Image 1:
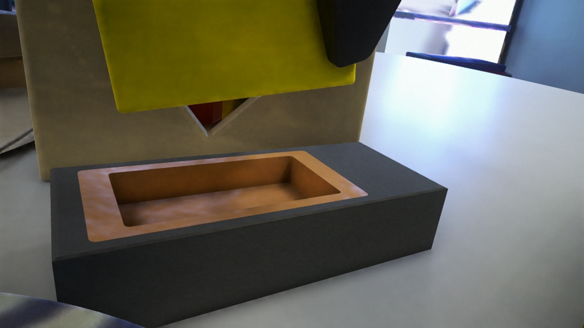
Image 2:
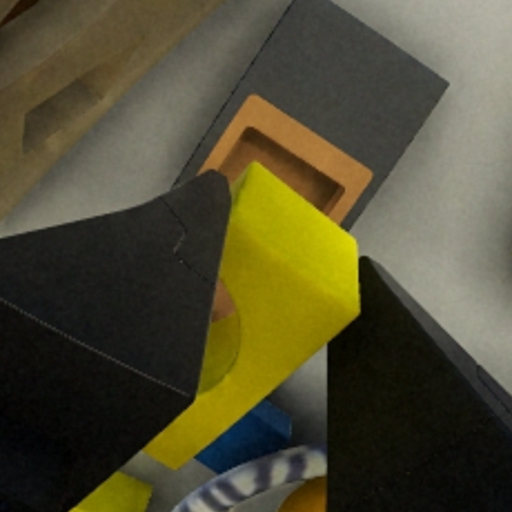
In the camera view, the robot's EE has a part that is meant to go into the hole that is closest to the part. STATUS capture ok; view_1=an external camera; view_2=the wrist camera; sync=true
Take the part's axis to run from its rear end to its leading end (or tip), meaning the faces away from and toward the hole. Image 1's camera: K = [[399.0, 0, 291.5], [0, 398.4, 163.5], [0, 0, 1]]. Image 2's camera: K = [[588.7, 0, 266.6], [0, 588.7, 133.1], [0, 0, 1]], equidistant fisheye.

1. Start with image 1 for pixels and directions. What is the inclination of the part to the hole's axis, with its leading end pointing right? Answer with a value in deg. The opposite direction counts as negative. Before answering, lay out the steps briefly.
Leading end at (233, 82)
10 mm back along its center line: (231, 45)
If it were straight, that would be at (235, 44)
The difference has a component of 4.5 px left
At about 3.83 px/mm, that's 4.5 / 3.83 = 1.2 mm
Its rear end leans asin(1.2 / 10) = 7° that way, so its leading end points right
Answer: +7
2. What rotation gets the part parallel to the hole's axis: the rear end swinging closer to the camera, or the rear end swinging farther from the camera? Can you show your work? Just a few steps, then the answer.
If it were straight, the part would be seen about 79° from end-on
It's seen about 73° from end-on
Its rear end leans 79 - 73 = 6° closer to the camera, so its leading end points farther from the camera
Answer: Farther
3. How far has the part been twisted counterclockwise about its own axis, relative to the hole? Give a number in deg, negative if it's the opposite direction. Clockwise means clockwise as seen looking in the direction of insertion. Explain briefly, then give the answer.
Across its leading end, its midline runs from (116, 95) to (330, 71)
Matched to the hole, that would run from (117, 99) to (325, 68)
So it's rolled about 6° clockwise
Answer: -6
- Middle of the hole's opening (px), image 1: (227, 183)
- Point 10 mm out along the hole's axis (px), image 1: (229, 152)
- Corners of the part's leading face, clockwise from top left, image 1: (114, 79), (309, 59), (356, 84), (118, 115)
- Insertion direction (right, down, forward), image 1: [-0.11, 0.92, 0.37]
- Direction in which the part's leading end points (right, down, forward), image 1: [0.00, 0.88, 0.48]
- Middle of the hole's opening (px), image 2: (235, 247)
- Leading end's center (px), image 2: (223, 289)
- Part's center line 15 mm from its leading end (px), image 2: (212, 325)
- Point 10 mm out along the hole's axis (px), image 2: (231, 259)
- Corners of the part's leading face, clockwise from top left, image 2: (253, 157), (358, 240), (200, 392), (106, 327)
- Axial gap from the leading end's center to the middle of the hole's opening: 30.9 mm
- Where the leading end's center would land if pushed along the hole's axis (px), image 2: (236, 247)
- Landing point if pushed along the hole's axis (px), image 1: (228, 183)
